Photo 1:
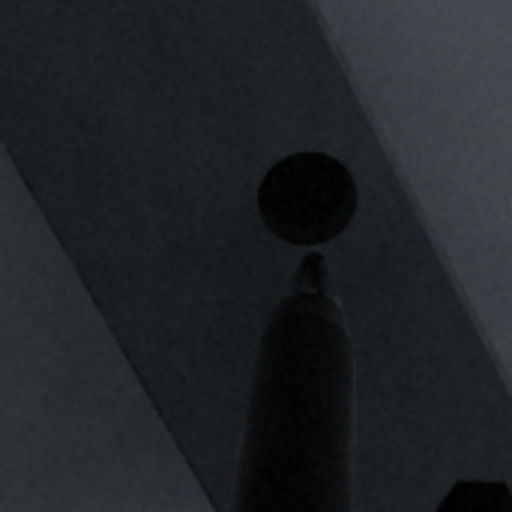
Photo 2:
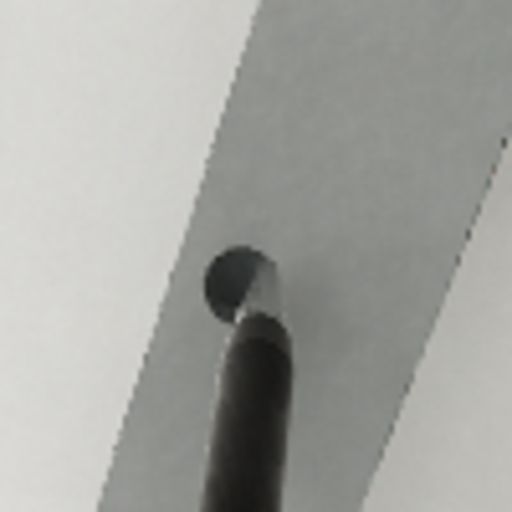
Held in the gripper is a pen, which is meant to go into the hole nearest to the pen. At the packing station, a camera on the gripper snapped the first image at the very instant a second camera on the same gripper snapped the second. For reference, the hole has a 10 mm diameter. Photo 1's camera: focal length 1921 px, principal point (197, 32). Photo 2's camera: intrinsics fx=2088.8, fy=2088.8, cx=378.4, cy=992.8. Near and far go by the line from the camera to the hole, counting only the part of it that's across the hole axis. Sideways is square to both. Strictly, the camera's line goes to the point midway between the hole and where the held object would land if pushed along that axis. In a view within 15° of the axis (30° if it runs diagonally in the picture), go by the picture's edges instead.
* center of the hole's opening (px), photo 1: (307, 199)
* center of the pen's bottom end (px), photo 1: (313, 261)
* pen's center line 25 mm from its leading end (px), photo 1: (305, 350)
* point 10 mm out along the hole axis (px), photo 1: (319, 237)
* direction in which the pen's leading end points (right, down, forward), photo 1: [0.09, -0.19, 0.98]
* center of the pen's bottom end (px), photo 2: (268, 267)
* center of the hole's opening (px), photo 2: (243, 288)
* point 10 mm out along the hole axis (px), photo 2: (235, 310)
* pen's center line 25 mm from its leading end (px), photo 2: (257, 362)
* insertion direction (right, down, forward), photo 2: [0.04, -0.55, 0.83]
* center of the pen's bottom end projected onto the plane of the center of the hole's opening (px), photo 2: (271, 259)
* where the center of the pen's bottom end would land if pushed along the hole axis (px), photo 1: (309, 246)
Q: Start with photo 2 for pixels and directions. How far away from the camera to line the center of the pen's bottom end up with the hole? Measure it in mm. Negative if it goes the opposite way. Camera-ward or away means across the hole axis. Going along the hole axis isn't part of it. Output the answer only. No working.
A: 4.6
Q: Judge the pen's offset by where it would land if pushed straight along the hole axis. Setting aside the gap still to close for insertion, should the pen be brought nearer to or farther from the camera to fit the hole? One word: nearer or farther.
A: farther
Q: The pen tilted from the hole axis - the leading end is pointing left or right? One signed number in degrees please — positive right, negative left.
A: -5
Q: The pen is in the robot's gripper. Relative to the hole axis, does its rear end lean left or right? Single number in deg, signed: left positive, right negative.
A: -5
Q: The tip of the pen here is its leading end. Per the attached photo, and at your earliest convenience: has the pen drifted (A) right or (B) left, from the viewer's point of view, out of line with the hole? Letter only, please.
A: A
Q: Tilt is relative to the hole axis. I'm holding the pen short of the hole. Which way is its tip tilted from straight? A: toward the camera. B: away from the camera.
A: A
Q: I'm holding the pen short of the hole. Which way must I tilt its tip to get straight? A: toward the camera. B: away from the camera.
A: B
